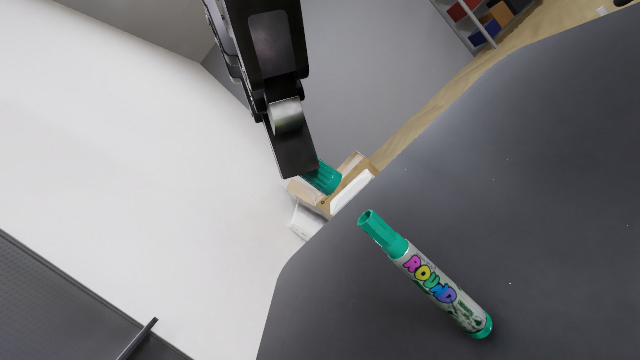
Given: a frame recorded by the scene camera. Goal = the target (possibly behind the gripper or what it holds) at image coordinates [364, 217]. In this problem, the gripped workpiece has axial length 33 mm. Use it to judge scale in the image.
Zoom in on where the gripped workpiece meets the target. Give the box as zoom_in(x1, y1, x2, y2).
zoom_in(290, 120, 400, 230)
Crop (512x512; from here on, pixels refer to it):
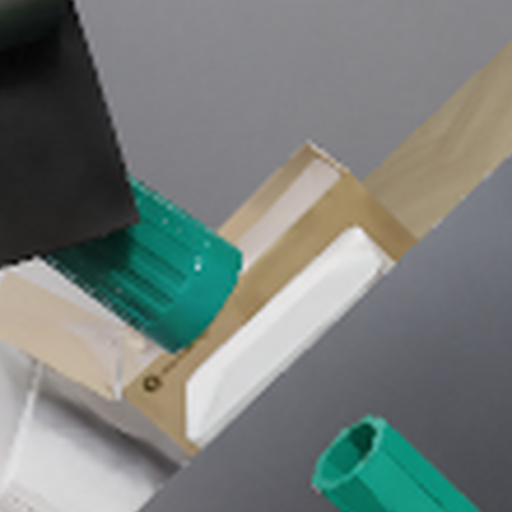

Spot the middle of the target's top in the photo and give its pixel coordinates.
(347, 452)

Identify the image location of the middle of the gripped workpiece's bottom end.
(205, 301)

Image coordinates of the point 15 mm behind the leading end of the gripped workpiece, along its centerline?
(116, 238)

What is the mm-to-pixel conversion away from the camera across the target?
3.2

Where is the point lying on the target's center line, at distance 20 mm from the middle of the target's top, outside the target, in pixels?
(241, 352)

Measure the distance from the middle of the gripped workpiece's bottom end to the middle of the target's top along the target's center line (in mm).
26.0 mm

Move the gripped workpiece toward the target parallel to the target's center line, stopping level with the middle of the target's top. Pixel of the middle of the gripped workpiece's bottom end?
(336, 426)

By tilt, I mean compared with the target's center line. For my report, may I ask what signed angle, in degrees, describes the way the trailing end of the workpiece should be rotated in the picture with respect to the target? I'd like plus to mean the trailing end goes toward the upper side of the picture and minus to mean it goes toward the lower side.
+8°

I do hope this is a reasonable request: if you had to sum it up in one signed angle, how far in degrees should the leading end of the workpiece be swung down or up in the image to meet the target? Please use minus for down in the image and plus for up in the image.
-8°

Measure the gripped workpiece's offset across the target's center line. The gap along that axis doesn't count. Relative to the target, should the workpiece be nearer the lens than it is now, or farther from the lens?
Nearer
